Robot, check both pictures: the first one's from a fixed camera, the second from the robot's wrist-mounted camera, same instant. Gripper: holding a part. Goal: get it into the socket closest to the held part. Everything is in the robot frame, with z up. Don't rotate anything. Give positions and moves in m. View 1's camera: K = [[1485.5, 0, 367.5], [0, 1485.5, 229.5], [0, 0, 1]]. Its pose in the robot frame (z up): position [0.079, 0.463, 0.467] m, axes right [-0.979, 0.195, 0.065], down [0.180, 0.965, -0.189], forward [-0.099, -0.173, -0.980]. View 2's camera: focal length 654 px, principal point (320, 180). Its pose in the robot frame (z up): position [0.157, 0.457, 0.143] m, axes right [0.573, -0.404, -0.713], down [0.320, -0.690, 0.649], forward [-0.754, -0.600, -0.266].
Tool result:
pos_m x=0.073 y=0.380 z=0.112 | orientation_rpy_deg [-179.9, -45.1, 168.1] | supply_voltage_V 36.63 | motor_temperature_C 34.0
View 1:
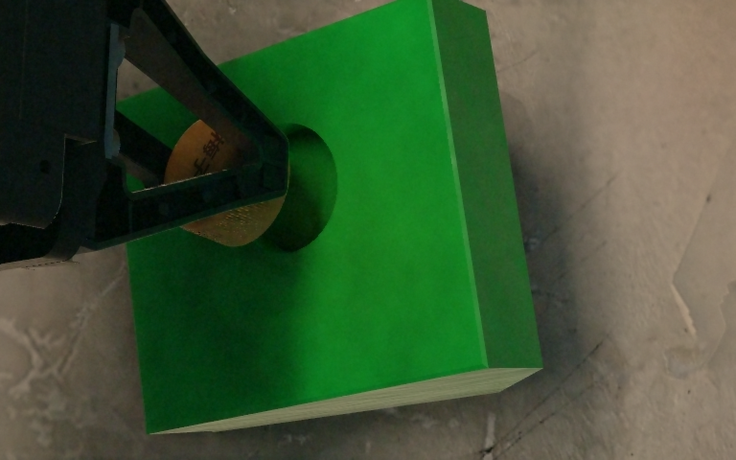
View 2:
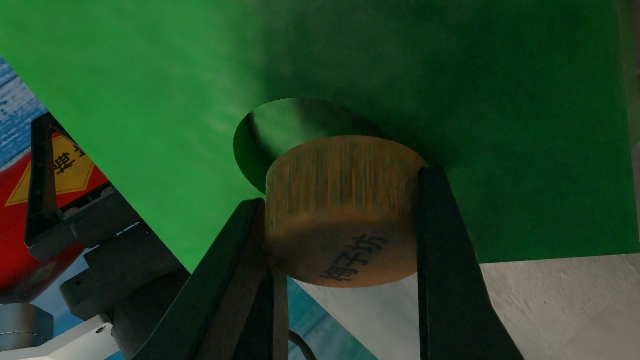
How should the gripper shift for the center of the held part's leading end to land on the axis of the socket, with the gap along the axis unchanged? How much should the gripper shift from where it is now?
x=-0.006 y=0.002 z=0.005

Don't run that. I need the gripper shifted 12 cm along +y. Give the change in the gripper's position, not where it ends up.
x=0.000 y=0.120 z=0.000
